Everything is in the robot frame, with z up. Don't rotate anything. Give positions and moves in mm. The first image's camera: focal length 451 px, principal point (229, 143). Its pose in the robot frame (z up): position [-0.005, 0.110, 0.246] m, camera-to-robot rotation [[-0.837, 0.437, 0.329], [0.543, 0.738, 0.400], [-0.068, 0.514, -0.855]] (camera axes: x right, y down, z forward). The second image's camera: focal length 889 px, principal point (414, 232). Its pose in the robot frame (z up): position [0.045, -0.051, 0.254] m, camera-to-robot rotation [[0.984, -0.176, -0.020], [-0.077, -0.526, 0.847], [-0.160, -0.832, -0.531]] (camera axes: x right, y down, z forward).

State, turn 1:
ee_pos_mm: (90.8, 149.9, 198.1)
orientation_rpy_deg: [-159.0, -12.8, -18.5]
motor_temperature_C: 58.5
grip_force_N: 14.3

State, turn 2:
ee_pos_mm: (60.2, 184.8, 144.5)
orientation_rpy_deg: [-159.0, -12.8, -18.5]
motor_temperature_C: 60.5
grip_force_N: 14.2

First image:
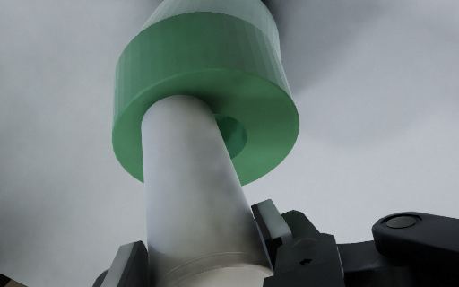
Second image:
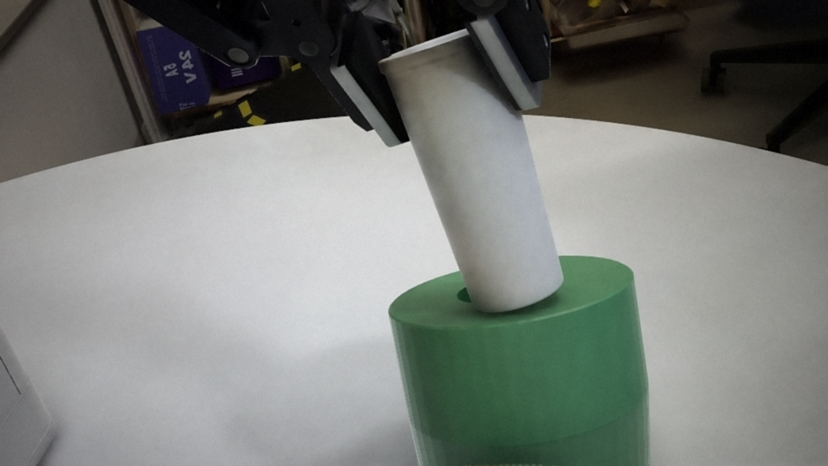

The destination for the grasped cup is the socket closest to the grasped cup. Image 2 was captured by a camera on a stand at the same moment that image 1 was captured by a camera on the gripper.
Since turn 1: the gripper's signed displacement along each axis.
(-30.6, 34.9, -53.6)
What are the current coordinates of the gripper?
(60.2, 184.8, 144.5)
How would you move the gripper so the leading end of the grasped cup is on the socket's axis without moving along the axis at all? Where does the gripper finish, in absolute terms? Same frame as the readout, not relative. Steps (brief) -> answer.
Now at (60.2, 184.8, 144.5)
Move by (-1.2, 18.4, -7.5)
x: 60.2 - 1.2 = 59.0
y: 184.8 + 18.4 = 203.2
z: 144.5 - 7.5 = 137.0
=> (59.0, 203.2, 137.0)
